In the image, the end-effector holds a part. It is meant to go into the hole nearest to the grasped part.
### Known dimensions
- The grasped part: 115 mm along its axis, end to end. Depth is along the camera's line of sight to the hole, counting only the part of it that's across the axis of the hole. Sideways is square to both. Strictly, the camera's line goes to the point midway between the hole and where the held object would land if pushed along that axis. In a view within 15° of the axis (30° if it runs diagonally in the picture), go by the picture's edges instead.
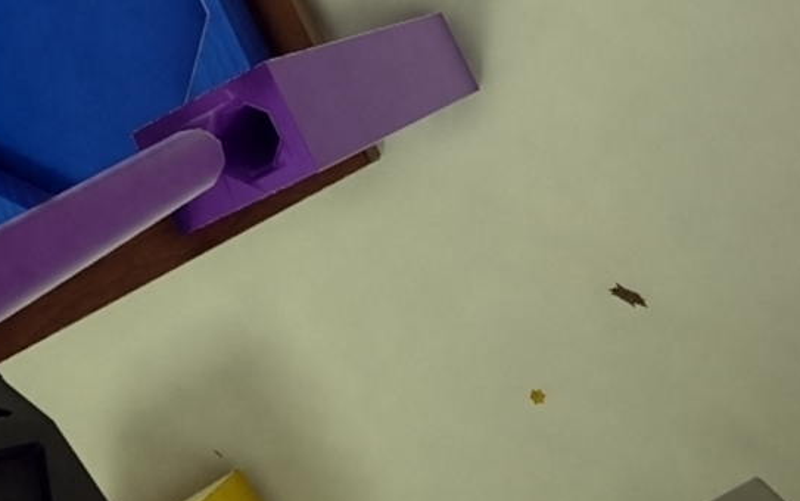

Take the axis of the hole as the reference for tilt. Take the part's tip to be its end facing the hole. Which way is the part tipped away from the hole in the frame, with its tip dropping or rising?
rising
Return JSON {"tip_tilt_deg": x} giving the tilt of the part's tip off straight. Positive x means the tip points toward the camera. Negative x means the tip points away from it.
{"tip_tilt_deg": -2}
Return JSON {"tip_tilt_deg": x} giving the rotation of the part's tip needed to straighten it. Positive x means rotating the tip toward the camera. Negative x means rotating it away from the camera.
{"tip_tilt_deg": 2}
